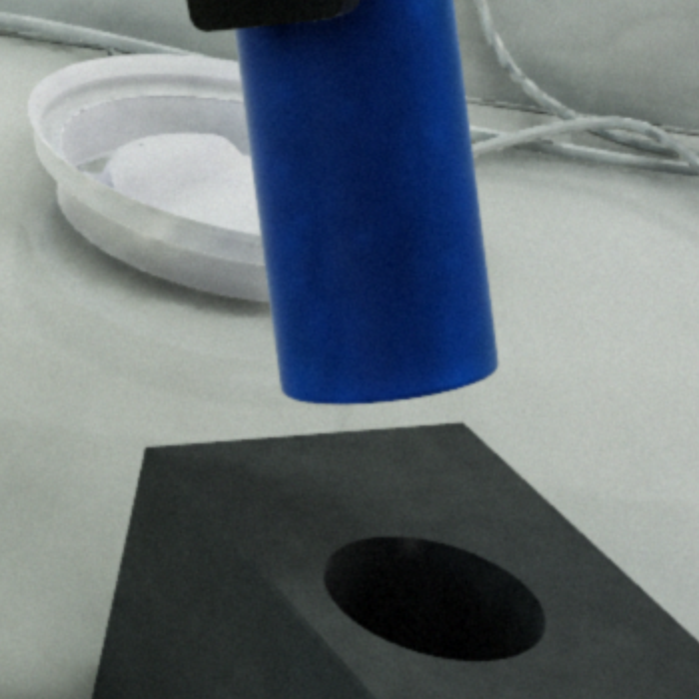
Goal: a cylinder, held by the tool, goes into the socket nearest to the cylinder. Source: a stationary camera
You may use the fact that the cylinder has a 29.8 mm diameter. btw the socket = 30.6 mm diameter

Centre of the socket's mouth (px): (434, 596)
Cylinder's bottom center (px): (389, 379)
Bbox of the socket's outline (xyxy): [323, 536, 545, 661]
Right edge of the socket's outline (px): (546, 626)
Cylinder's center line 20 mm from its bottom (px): (371, 234)
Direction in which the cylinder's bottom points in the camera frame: [0.13, 0.98, 0.14]
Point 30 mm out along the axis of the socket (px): (486, 401)
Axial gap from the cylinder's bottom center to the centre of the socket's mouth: 24 mm
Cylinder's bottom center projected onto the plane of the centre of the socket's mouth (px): (352, 529)

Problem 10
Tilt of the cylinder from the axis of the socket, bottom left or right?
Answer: Right

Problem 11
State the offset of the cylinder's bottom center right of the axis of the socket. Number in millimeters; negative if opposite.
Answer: -13

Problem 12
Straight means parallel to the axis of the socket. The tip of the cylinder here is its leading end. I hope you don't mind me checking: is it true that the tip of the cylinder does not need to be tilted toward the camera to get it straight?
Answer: Yes

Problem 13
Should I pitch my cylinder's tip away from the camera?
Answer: Yes.

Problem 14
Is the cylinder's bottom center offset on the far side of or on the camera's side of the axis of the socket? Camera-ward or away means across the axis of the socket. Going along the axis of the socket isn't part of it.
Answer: Far side

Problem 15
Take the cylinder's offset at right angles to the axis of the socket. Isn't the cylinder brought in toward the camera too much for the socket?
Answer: No
